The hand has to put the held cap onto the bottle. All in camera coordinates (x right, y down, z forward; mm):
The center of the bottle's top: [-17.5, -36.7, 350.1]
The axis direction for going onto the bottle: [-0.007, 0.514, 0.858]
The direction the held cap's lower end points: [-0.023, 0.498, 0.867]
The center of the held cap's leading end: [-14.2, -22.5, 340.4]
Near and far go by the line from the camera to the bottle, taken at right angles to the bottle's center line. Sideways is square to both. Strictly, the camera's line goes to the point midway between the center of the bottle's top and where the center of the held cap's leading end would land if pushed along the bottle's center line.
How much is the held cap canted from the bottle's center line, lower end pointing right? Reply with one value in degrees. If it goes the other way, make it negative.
-1
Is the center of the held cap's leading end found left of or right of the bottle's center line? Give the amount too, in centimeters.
right, 0.2 cm
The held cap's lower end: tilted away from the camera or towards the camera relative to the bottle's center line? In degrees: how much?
away, 1 degree
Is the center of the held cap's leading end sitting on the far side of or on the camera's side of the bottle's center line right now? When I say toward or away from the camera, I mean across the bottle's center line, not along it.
camera's side
